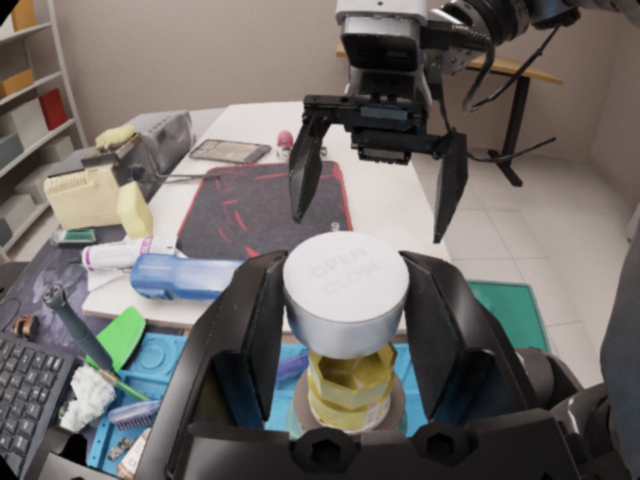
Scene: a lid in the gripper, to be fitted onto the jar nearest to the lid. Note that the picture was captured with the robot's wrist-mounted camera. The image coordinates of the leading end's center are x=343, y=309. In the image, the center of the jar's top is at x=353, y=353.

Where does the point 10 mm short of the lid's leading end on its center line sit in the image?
x=345, y=288
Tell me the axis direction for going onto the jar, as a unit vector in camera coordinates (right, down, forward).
[0.02, 0.77, 0.64]
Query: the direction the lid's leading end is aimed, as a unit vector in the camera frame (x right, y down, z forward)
[0.01, 0.77, 0.64]
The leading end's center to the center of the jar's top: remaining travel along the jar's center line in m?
0.0190 m
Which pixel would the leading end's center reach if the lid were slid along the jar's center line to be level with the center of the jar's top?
x=342, y=343
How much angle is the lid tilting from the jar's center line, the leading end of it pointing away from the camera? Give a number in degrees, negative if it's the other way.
0.1
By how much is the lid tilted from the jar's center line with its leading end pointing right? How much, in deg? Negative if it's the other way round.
-0.7
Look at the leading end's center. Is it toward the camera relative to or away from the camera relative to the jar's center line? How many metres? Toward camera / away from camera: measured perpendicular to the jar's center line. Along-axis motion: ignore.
Away, 0.0039 m
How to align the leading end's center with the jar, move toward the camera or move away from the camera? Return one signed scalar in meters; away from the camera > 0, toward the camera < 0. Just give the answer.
-0.0039
